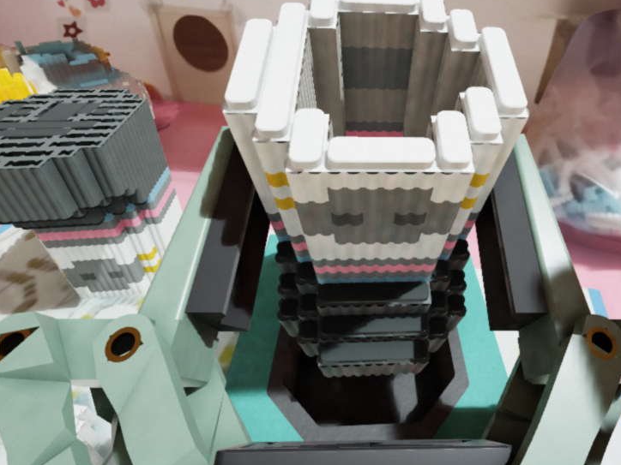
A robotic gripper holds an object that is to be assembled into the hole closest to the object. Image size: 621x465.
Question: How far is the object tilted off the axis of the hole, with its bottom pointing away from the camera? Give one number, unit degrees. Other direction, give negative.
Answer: +23

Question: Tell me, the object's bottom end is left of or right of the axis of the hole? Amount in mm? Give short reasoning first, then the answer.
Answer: Bottom at [372, 270], hole at [369, 320]
Gap along the axis ≈ 21.8 mm
Pushed straight in, it lands at [371, 303]
Its miss has a component of 0.9 px right
Scale that way ≈ 2.26 px/mm
Offset = 0.9 / 2.26 = 0.4 mm
=> right, 0.4 mm

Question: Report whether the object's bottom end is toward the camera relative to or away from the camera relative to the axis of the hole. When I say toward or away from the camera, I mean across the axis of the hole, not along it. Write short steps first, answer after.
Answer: Bottom at [372, 270], hole at [369, 320]
Gap along the axis ≈ 21.8 mm
Pushed straight in, it lands at [371, 303]
Its miss has a component of 17.6 px away from the camera
Scale that way ≈ 1.98 px/mm
Offset = 17.6 / 1.98 = 8.9 mm
=> away

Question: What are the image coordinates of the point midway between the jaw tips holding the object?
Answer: [376, 134]

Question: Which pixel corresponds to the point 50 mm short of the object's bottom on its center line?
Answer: [374, 218]

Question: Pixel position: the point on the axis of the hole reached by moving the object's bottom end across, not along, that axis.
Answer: [370, 288]
